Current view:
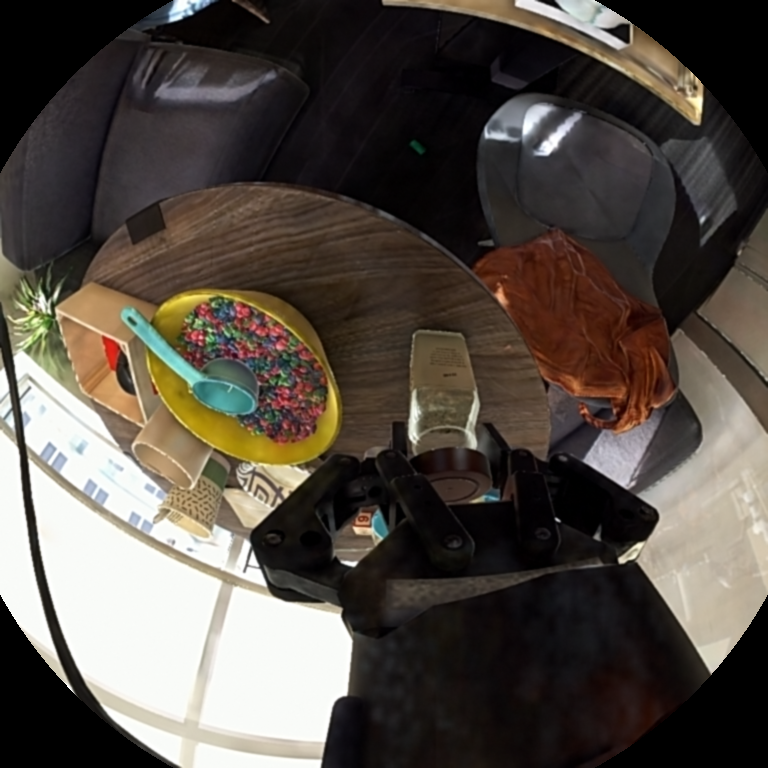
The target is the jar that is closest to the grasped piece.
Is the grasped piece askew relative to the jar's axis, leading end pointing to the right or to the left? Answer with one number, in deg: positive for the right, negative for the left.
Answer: -2

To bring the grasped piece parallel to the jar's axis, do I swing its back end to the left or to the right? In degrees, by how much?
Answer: Left, 2°

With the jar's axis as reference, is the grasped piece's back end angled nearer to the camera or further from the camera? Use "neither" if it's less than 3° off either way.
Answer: Further

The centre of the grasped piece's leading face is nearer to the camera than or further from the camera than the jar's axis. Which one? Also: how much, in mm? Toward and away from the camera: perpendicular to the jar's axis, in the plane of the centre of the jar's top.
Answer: Nearer, 10 mm

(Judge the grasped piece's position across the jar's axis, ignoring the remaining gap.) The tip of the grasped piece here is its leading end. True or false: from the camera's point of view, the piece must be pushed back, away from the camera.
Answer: True
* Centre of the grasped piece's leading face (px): (446, 469)
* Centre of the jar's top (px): (444, 447)
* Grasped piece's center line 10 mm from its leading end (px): (447, 486)
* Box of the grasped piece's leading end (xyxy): [403, 446, 488, 487]
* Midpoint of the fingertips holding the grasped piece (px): (440, 435)
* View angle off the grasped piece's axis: 62°
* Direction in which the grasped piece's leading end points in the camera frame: [0.04, -0.71, 0.70]
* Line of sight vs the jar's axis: 52°
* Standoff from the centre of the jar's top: 23 mm
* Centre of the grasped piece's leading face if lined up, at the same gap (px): (446, 479)
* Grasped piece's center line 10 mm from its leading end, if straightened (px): (447, 485)
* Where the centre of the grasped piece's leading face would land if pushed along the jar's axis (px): (444, 436)
